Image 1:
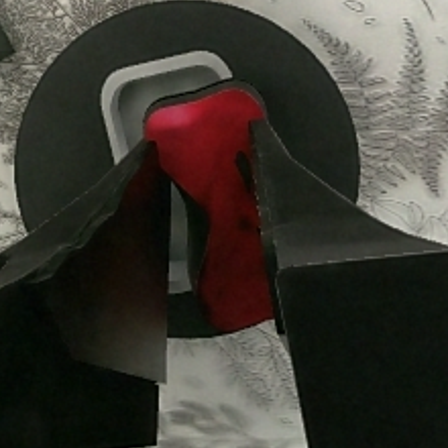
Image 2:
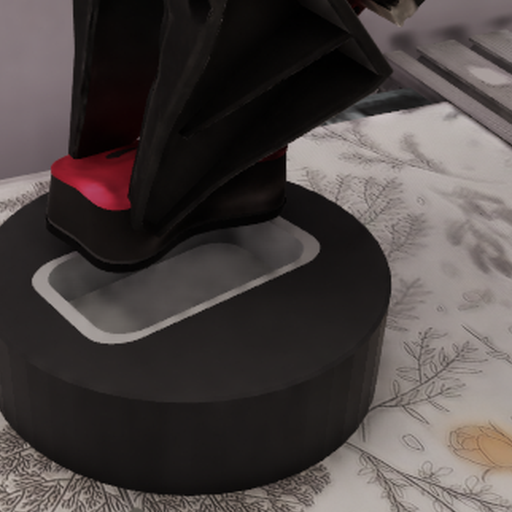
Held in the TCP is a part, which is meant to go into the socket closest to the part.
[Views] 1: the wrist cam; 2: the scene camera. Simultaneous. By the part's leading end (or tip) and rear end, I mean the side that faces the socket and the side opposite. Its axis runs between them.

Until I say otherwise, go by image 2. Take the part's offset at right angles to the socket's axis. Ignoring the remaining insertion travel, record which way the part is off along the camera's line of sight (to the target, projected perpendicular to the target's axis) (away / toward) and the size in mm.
Away, 13.7 mm

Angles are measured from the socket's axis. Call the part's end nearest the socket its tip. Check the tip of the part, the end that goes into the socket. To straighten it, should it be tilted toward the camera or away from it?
Away from it

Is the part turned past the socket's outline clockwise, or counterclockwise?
counterclockwise

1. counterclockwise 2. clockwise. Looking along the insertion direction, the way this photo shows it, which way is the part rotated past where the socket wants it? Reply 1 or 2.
1

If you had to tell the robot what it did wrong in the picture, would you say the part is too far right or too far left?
I'd say it's too far left.

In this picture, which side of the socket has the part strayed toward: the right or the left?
It has strayed toward the left.

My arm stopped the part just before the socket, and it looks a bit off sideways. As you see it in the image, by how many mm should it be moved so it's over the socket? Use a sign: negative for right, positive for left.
-3.0 mm

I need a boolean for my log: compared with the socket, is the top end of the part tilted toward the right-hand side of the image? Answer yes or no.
yes
